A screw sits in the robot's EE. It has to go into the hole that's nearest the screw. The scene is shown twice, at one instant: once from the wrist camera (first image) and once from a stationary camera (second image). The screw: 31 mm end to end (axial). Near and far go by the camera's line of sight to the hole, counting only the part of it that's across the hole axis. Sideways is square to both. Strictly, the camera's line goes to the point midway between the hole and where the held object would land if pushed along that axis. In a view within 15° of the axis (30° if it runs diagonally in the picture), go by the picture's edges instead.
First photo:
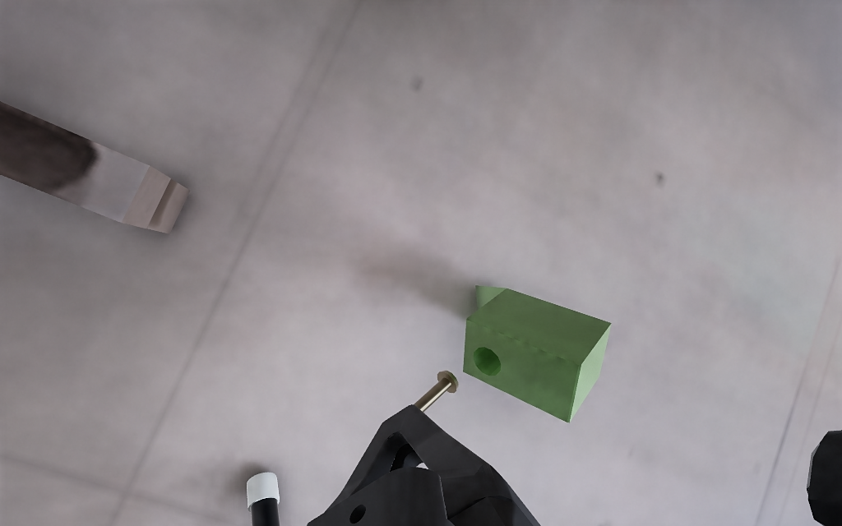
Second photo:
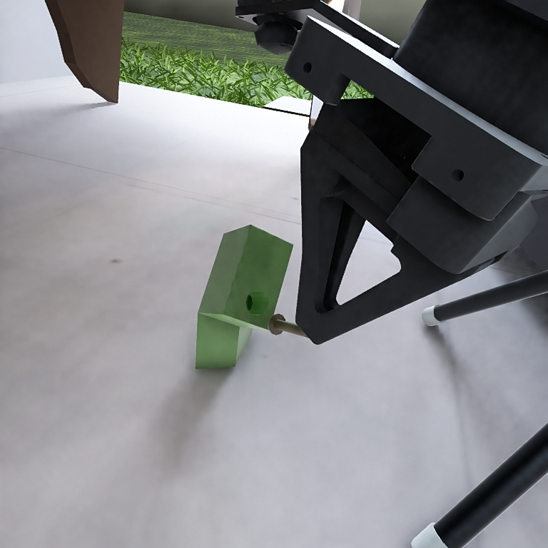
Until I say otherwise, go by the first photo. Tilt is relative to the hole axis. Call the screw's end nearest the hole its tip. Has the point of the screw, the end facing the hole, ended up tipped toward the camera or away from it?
Toward the camera
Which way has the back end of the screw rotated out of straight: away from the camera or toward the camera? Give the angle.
Away from the camera, 8.0°
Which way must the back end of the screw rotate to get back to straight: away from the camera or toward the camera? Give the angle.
Toward the camera, 8.0°
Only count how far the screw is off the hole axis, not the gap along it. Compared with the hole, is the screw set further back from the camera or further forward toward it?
Further back
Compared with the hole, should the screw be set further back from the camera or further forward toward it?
Further forward
